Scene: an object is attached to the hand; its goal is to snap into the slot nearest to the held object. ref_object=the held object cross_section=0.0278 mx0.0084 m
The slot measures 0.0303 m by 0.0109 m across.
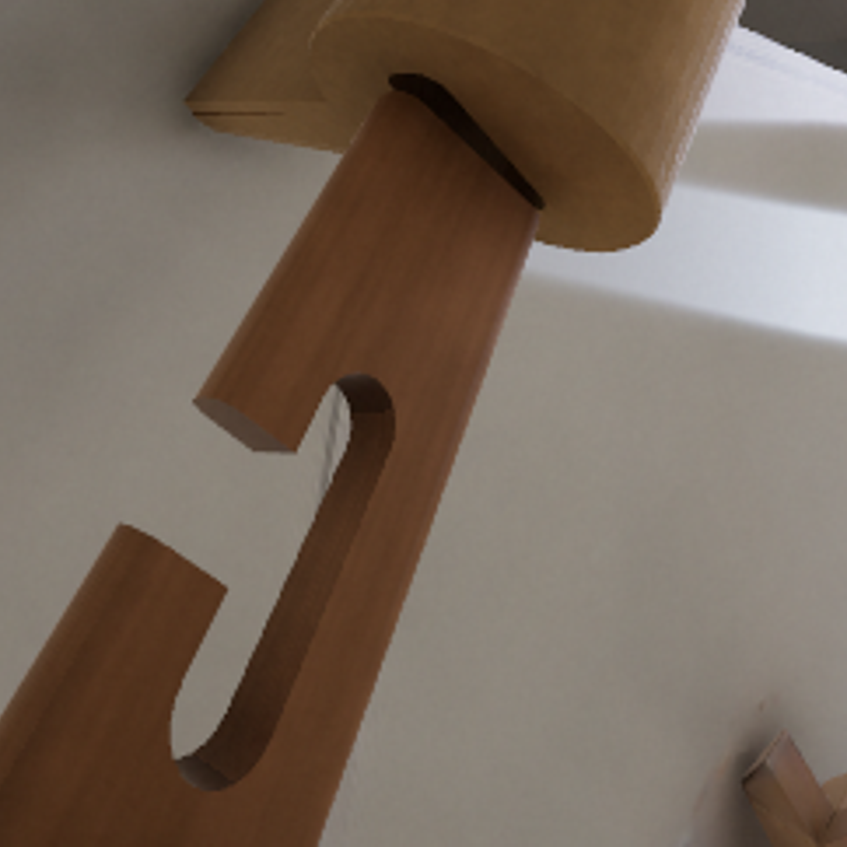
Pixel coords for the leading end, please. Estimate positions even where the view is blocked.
(458, 163)

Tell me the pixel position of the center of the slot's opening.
(468, 144)

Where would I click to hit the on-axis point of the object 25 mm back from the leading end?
(377, 334)

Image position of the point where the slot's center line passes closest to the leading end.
(456, 167)

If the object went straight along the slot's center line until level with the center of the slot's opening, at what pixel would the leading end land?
(471, 140)

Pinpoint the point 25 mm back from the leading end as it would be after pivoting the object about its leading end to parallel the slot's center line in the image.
(360, 340)

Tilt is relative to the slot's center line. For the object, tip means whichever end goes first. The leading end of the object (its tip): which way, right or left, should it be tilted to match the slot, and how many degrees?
Right, 3°

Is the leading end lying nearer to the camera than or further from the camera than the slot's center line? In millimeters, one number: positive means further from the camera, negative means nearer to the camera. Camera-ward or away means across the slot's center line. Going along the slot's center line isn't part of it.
-2

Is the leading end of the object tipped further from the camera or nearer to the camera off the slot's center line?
Further

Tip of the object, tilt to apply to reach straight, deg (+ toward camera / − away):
13°

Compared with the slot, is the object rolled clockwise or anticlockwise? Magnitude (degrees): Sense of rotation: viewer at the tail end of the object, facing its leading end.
14 degrees anticlockwise
